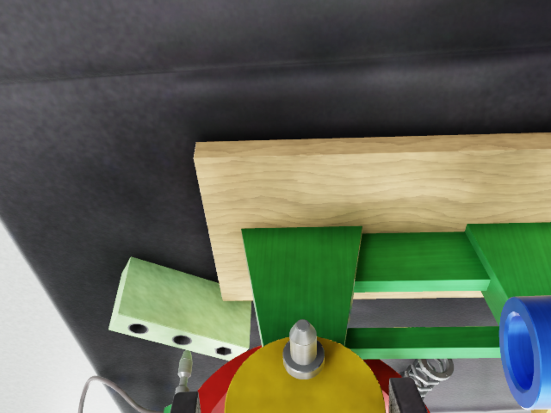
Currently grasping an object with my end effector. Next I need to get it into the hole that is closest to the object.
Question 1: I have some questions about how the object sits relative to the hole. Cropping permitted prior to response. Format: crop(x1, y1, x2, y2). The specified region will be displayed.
crop(160, 310, 260, 410)
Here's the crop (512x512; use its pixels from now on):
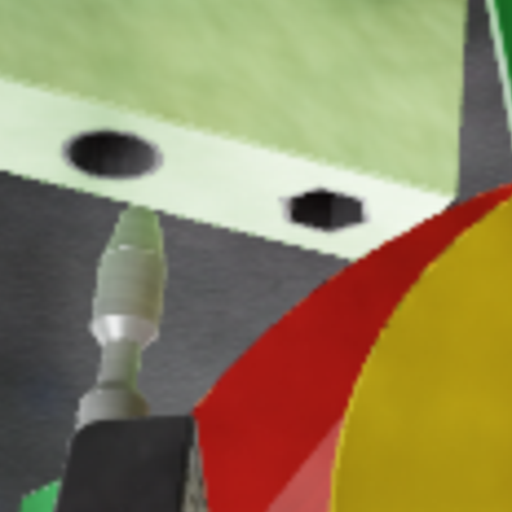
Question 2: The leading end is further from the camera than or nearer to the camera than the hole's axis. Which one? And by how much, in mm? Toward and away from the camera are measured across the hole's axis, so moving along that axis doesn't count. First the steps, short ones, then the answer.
Leading end at [140, 212], hole at [112, 155]
Gap along the axis ≈ 6.0 mm
Pushed straight in, it lands at [147, 155]
Its miss has a component of 4.0 px nearer to the camera
Scale that way ≈ 5.38 px/mm
Offset = 4.0 / 5.38 = 0.7 mm
So: 0.7 mm nearer
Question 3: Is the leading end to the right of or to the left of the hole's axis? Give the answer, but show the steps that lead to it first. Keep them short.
Leading end at [140, 212], hole at [112, 155]
Gap along the axis ≈ 6.0 mm
Pushed straight in, it lands at [147, 155]
Its miss has a component of 35.4 px to the right
Scale that way ≈ 10.8 px/mm
Offset = 35.4 / 10.8 = 3.3 mm
So: right
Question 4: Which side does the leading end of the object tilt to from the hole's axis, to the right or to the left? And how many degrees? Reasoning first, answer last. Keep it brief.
Leading end at [140, 212]
10 mm back along its center line: [127, 312]
If it were straight, that would be at [127, 312]
The difference has a component of 0.0 px to the right
At about 11.23 px/mm, that's 0.0 / 11.23 = 0.0 mm
Its tail end leans asin(0.0 / 10) = 0° that way
So: 0°
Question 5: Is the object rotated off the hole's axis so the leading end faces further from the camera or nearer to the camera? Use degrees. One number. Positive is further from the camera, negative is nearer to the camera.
0
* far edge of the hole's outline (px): [109, 177]
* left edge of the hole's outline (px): [67, 150]
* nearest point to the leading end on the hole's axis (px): [103, 212]
